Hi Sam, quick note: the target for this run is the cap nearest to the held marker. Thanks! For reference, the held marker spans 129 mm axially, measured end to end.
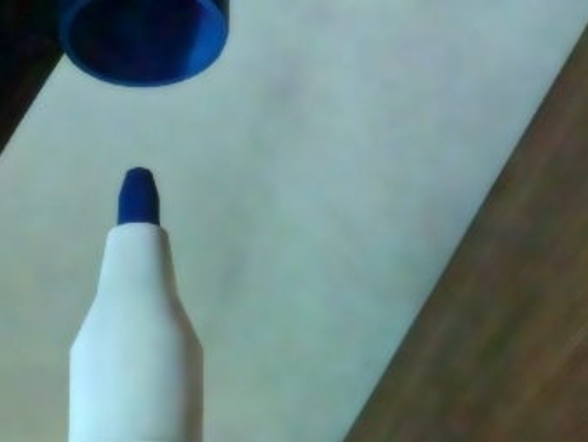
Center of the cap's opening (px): [143, 38]
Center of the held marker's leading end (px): [139, 166]
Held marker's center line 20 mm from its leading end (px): [136, 378]
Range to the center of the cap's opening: 10.2 cm
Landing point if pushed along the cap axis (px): [140, 69]
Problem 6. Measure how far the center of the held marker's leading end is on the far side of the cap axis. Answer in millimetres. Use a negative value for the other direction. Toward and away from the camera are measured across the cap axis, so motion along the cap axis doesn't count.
4.7
